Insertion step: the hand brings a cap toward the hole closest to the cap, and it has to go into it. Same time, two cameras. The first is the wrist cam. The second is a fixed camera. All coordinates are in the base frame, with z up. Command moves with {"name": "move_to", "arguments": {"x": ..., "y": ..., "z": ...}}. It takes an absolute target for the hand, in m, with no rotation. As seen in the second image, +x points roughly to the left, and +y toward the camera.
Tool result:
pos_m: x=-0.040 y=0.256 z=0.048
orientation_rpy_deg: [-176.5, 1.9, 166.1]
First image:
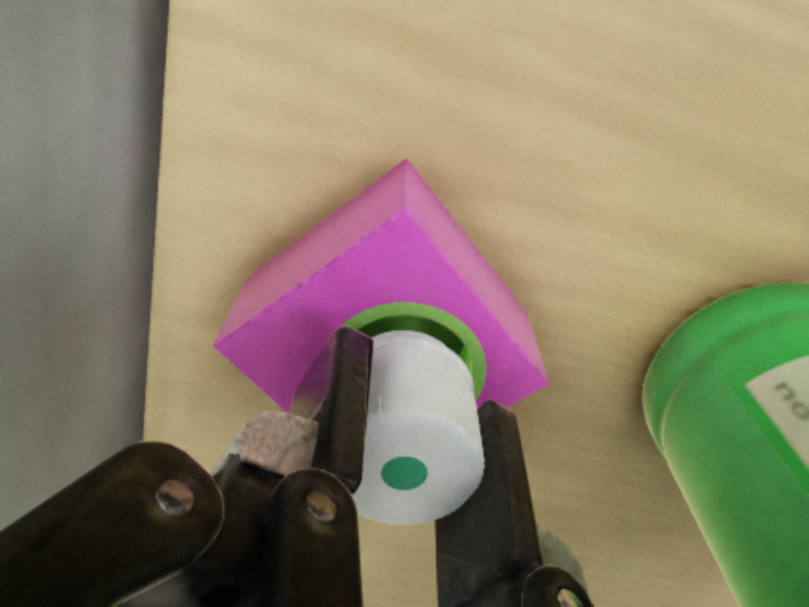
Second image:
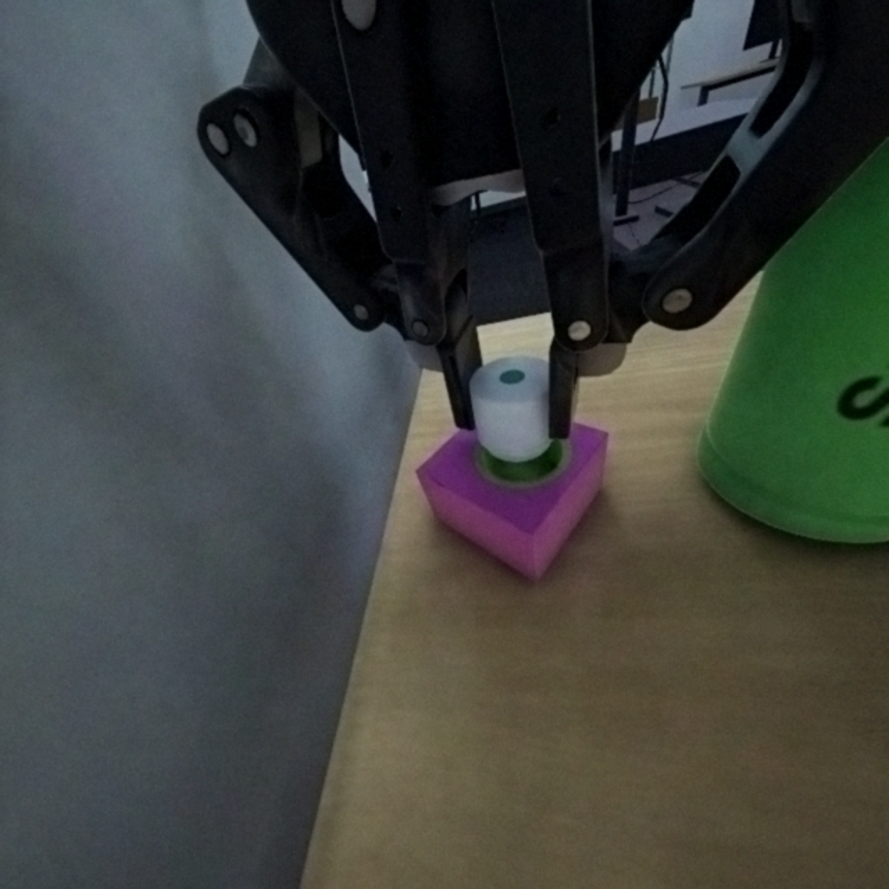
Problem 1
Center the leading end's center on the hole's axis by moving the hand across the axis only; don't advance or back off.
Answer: {"name": "move_to", "arguments": {"x": -0.041, "y": 0.258, "z": 0.048}}
